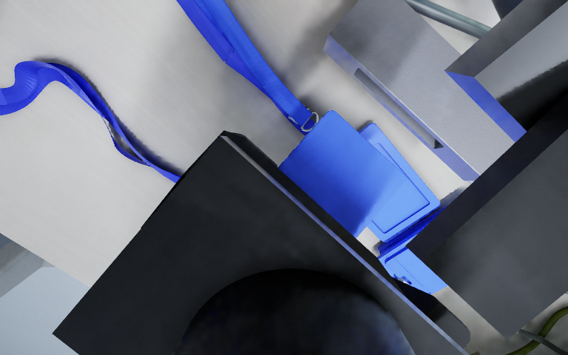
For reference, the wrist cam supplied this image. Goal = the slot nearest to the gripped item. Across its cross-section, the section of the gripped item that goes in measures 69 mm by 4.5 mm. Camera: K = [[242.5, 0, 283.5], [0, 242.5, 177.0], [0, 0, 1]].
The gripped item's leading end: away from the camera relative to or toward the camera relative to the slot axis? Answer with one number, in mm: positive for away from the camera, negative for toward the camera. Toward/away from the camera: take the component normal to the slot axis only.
1.6
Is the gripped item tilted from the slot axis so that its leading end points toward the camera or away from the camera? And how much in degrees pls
away, 0.2°
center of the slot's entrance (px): (397, 109)
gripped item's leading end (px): (369, 143)
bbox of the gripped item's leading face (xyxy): [332, 109, 406, 175]
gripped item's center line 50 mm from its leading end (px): (319, 200)
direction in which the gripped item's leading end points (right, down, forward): [0.66, -0.75, 0.02]
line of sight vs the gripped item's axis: 70.2°
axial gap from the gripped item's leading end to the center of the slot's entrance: 28.4 mm
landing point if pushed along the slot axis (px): (397, 111)
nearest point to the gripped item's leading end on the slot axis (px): (369, 142)
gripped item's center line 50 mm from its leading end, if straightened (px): (318, 200)
